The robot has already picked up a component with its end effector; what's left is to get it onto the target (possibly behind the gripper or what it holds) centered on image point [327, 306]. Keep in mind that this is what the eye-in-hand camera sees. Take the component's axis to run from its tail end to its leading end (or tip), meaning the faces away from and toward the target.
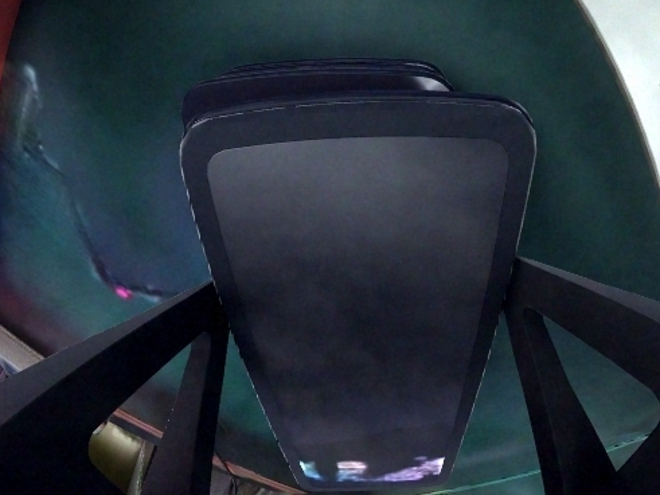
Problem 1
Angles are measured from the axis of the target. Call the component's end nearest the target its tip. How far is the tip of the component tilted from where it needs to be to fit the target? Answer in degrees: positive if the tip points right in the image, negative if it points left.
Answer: -6°
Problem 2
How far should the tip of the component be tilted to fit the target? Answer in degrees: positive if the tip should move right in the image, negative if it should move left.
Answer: +6°
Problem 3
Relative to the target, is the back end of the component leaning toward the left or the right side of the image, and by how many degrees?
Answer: Toward the right side, 6 degrees
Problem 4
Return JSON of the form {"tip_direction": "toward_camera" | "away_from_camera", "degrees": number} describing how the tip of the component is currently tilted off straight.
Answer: {"tip_direction": "away_from_camera", "degrees": 8}
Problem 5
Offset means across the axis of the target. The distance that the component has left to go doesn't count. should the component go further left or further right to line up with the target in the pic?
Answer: further left
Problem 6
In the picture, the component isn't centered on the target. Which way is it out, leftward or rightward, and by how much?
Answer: Rightward, 17.6 mm
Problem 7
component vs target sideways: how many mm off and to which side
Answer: 17.6 mm, right
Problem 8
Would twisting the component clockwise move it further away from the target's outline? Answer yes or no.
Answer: No
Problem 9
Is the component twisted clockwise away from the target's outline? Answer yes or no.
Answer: No
